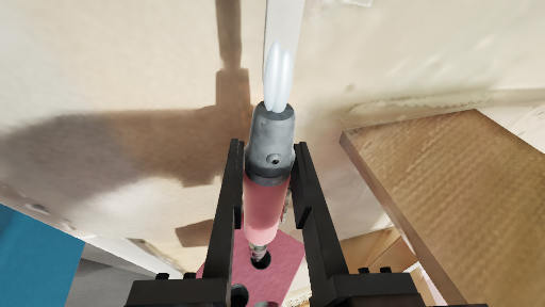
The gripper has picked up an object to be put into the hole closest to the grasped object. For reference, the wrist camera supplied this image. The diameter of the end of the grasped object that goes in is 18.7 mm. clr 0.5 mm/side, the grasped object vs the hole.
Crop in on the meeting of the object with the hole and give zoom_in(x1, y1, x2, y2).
zoom_in(190, 190, 300, 300)
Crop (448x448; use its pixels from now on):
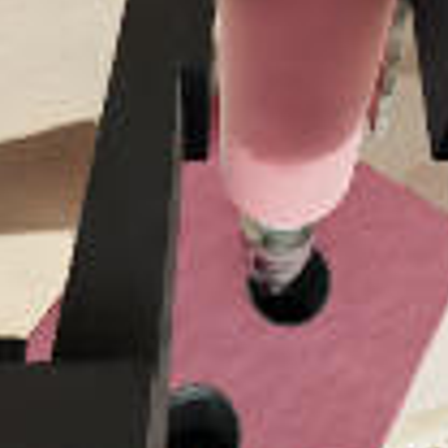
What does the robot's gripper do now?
Move the object 0.0045 m right and 0.0018 m closer to the camera. Then guide it straight in.
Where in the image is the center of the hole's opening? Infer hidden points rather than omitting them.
(289, 280)
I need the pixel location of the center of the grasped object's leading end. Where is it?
(274, 255)
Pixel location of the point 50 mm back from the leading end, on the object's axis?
(286, 159)
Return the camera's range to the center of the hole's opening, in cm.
24.4 cm
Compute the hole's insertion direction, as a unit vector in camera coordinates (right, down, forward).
[-0.10, 0.70, 0.70]
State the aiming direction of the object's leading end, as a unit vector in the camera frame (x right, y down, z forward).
[-0.10, 0.70, 0.70]
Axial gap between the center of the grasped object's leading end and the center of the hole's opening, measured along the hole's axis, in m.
Can't tell exactly at this size: about 0.0010 to 0.0260 m. A closer look would help.
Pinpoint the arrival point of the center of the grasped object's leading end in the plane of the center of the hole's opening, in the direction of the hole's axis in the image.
(272, 269)
